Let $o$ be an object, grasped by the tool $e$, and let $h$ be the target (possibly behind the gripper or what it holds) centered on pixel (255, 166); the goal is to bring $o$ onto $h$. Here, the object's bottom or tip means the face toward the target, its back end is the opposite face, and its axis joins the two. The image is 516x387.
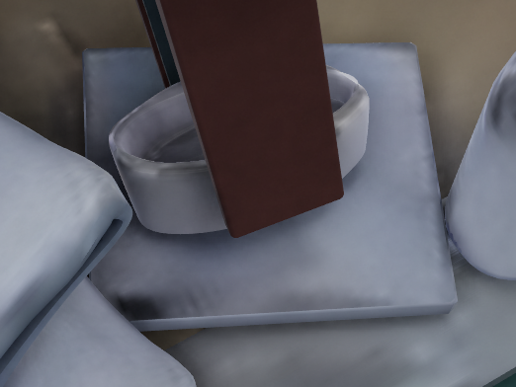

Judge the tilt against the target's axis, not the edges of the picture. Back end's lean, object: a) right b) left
b

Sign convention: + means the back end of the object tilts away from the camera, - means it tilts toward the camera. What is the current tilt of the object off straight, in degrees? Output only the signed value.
+11

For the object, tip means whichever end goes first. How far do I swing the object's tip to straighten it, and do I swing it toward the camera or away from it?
11°, away from the camera

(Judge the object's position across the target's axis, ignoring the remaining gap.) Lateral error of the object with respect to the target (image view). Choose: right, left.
Left

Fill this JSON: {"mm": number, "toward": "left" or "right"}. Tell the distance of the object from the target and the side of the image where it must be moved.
{"mm": 1.7, "toward": "right"}

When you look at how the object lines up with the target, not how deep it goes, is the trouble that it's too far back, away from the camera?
No
